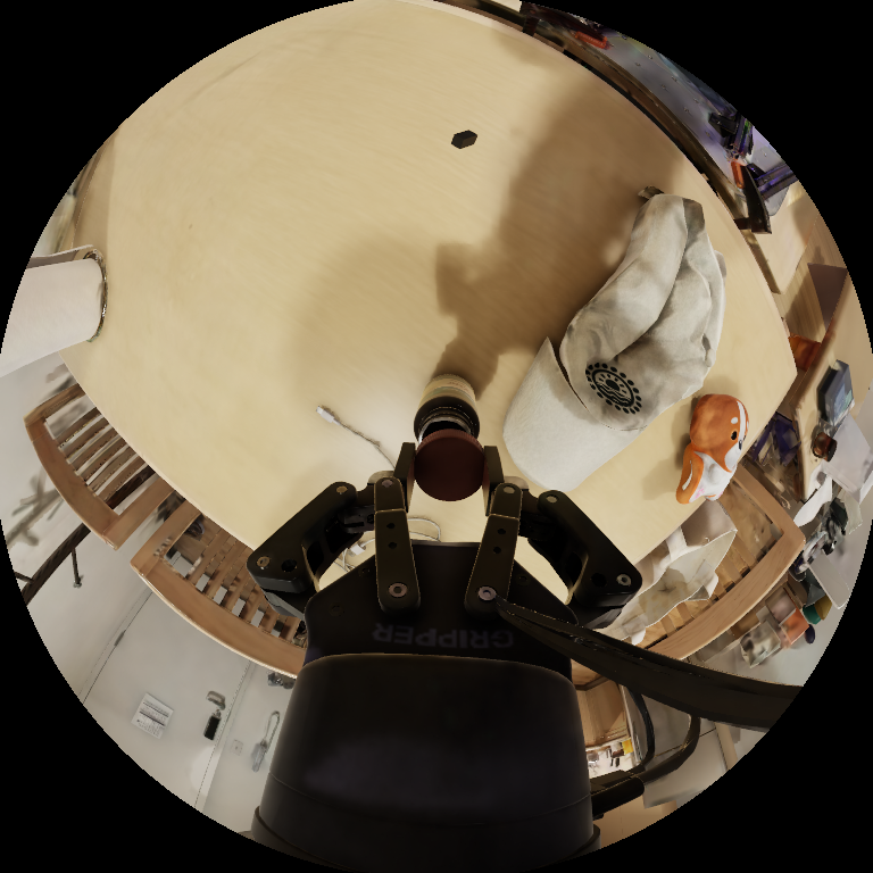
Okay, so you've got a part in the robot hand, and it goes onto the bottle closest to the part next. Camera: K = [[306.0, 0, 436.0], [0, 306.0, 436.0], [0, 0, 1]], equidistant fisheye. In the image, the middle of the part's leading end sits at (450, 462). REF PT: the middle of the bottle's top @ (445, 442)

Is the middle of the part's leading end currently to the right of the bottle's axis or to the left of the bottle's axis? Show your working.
Leading end at (450, 462), bottle at (445, 442)
Gap along the axis ≈ 23.4 mm
Pushed straight on, it lands at (450, 443)
Its miss has a component of 5.3 px to the right
Scale that way ≈ 1.56 px/mm
Offset = 5.3 / 1.56 = 3.4 mm
Answer: Right
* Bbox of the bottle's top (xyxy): [418, 417, 472, 465]
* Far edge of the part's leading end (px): (448, 492)
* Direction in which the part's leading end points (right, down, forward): [0.05, -0.39, 0.92]
